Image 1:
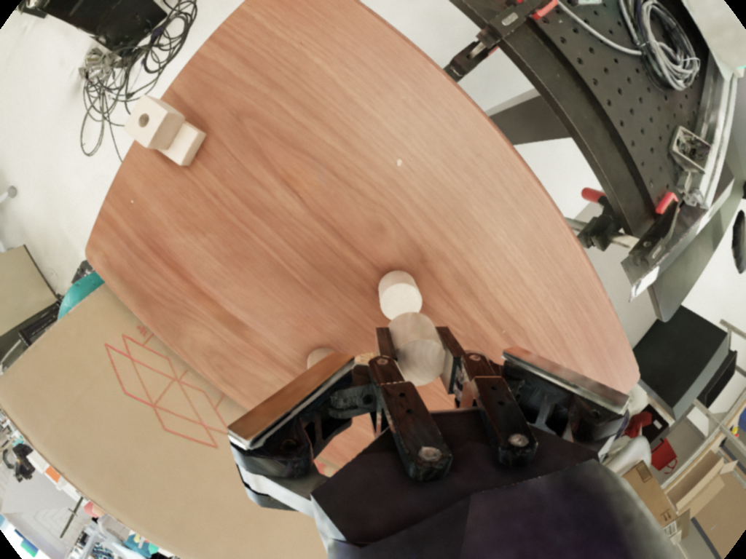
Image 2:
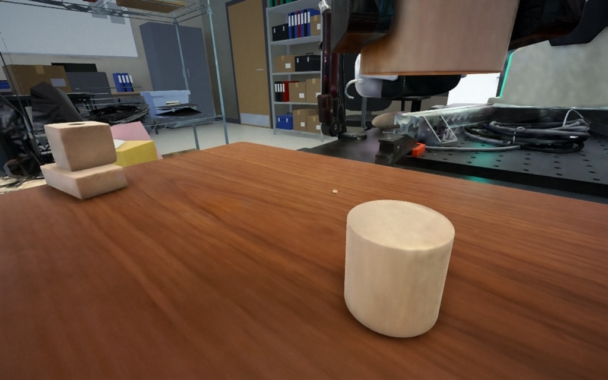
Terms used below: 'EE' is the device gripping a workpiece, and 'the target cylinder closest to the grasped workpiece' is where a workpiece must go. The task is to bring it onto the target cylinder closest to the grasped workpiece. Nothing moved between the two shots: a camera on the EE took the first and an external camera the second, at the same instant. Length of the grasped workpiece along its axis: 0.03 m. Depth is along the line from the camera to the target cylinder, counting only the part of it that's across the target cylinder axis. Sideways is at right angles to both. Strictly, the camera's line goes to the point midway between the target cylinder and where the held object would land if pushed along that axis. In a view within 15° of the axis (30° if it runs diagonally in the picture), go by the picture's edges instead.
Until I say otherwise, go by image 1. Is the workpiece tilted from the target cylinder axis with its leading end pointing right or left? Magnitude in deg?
1 degree left
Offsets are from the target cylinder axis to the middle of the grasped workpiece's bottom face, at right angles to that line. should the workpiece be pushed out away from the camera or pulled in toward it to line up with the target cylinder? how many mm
pulled in toward the camera, 3 mm
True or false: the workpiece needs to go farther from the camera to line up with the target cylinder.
False
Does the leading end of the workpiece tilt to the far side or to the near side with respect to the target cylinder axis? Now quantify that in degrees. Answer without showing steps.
0 degrees
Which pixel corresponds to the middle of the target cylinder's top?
(401, 303)
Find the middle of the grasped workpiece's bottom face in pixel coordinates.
(410, 334)
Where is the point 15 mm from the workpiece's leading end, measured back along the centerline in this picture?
(414, 347)
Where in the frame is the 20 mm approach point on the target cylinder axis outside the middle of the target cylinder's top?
(405, 315)
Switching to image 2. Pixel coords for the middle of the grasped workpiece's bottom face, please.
(424, 74)
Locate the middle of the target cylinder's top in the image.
(398, 219)
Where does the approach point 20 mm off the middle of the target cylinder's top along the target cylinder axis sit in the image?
(406, 151)
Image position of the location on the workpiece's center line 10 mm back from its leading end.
(432, 22)
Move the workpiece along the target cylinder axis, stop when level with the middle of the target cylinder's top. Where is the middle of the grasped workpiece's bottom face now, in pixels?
(405, 224)
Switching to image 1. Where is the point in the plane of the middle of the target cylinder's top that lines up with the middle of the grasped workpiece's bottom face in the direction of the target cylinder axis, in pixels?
(402, 307)
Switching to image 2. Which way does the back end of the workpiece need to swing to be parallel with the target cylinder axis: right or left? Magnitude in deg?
1 degree left
